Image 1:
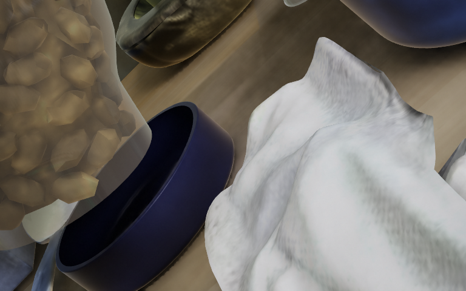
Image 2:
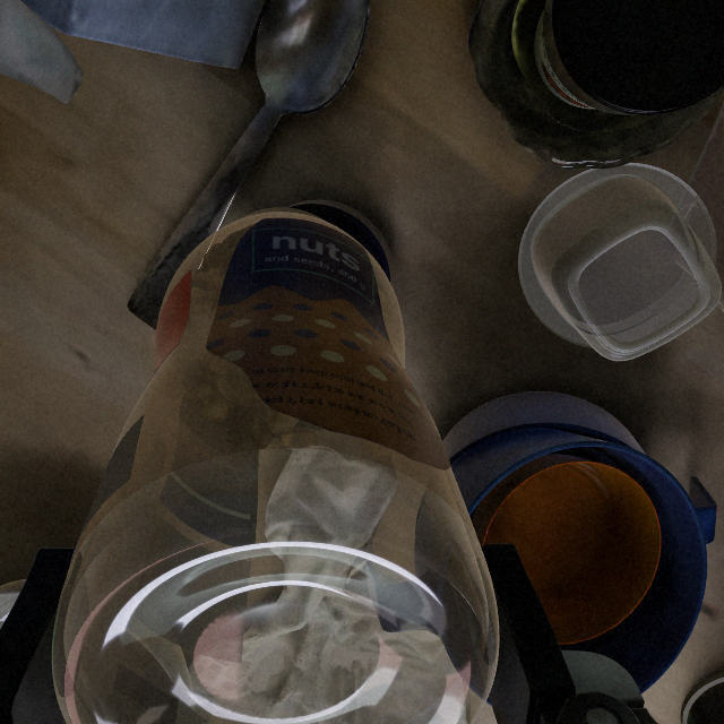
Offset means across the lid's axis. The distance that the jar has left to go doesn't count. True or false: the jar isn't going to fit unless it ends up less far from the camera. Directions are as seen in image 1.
True
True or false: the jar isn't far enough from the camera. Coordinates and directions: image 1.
False
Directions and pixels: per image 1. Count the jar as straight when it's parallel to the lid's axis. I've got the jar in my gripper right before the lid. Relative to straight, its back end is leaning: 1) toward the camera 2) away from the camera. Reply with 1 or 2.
1
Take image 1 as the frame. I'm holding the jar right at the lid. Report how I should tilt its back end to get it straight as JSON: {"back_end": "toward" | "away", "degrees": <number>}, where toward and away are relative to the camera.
{"back_end": "away", "degrees": 5}
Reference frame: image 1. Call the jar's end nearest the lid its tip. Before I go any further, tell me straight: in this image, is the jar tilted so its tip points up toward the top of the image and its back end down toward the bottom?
No
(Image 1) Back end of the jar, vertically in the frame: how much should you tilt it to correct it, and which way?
15°, down
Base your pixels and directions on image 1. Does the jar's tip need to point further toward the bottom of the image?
No
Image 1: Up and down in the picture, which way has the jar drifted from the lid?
Down
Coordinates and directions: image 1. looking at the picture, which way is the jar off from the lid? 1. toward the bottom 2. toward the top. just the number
1
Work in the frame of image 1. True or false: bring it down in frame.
False
